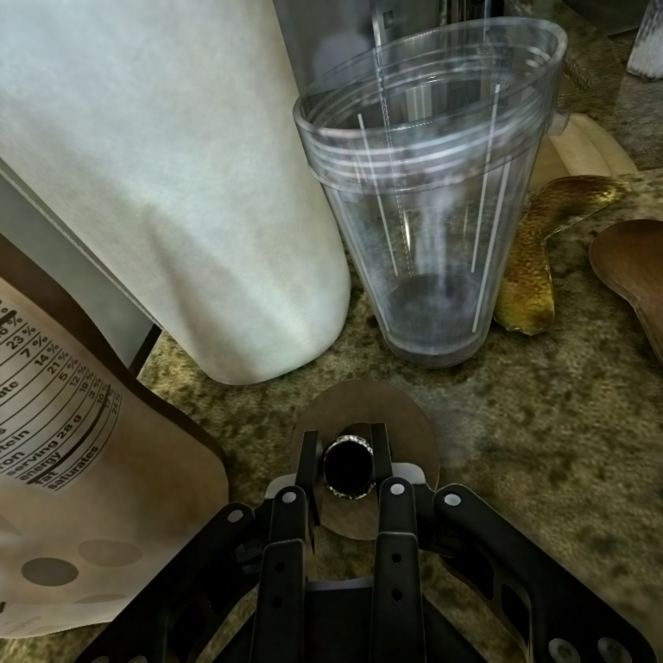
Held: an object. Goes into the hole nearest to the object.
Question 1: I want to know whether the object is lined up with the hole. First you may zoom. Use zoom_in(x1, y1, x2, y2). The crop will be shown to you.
zoom_in(280, 390, 420, 530)
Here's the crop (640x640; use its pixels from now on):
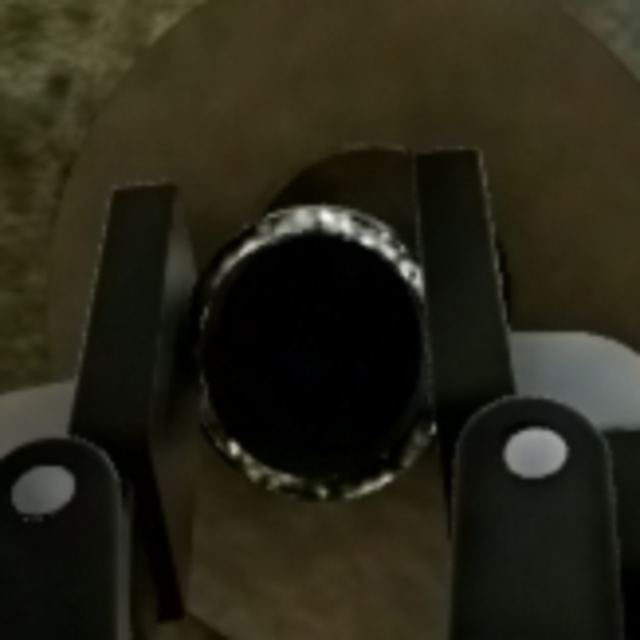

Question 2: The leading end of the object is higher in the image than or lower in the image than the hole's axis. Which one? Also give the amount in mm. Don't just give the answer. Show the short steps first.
Leading end at (320, 339), hole at (366, 290)
Gap along the axis ≈ 10.9 mm
Pushed straight in, it lands at (340, 338)
Its miss has a component of 48.1 px toward the bottom of the picture
Scale that way ≈ 9.23 px/mm
Offset = 48.1 / 9.23 = 5.2 mm
Final answer: Lower, 5.2 mm

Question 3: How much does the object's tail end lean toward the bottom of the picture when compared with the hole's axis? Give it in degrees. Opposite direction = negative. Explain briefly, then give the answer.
Leading end at (320, 339)
10 mm back along its center line: (314, 351)
If it were straight, that would be at (300, 341)
The difference has a component of 10.5 px toward the bottom of the picture
At about 10.42 px/mm, that's 10.5 / 10.42 = 1.0 mm
Its tail end leans asin(1.0 / 10) = 6° that way, so its leading end points toward the top of the picture
Final answer: +6

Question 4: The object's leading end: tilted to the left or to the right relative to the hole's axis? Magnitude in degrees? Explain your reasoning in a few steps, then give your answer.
Leading end at (320, 339)
10 mm back along its center line: (314, 351)
If it were straight, that would be at (300, 341)
The difference has a component of 13.6 px to the right
At about 9.43 px/mm, that's 13.6 / 9.43 = 1.4 mm
Its tail end leans asin(1.4 / 10) = 8° that way, so its leading end points to the left
Final answer: Left, 8°

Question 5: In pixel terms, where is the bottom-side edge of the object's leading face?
(324, 480)

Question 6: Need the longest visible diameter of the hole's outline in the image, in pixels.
306 px

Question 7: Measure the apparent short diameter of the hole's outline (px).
280 px

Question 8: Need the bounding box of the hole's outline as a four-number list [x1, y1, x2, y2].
[228, 142, 510, 447]

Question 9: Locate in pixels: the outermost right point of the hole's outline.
(510, 289)

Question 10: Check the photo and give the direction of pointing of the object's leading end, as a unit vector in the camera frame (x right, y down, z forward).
[0.11, 0.25, 0.96]
